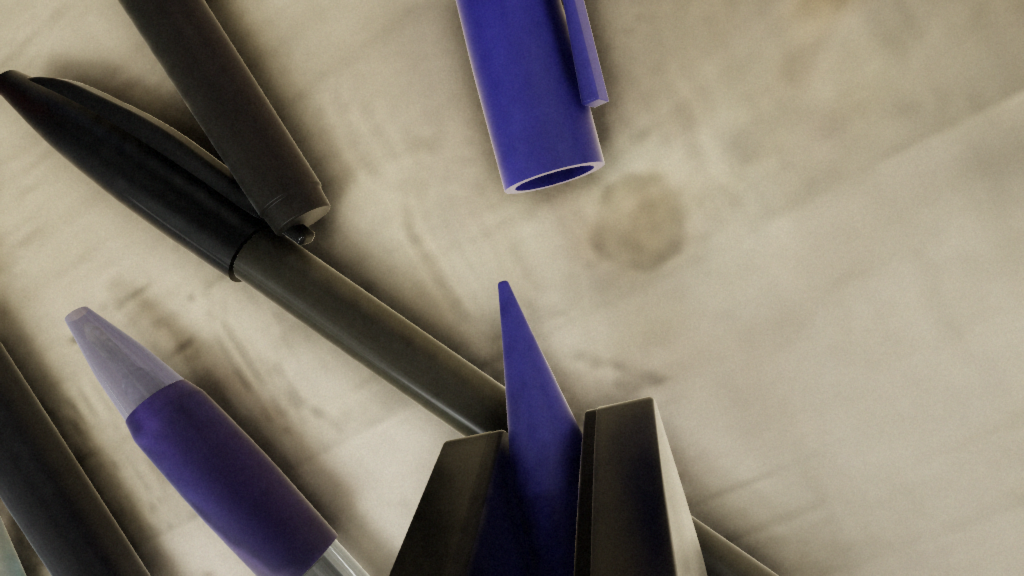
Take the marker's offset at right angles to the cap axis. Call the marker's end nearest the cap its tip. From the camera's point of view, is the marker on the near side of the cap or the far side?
The near side.
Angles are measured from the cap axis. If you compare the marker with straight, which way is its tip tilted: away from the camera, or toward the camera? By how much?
Away from the camera, 6 degrees
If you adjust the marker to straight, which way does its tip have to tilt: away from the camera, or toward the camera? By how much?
Toward the camera, 6 degrees
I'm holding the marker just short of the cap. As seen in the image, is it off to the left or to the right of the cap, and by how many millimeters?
To the left, 8.2 mm
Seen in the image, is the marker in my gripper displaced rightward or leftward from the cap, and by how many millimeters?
Leftward, 8.2 mm
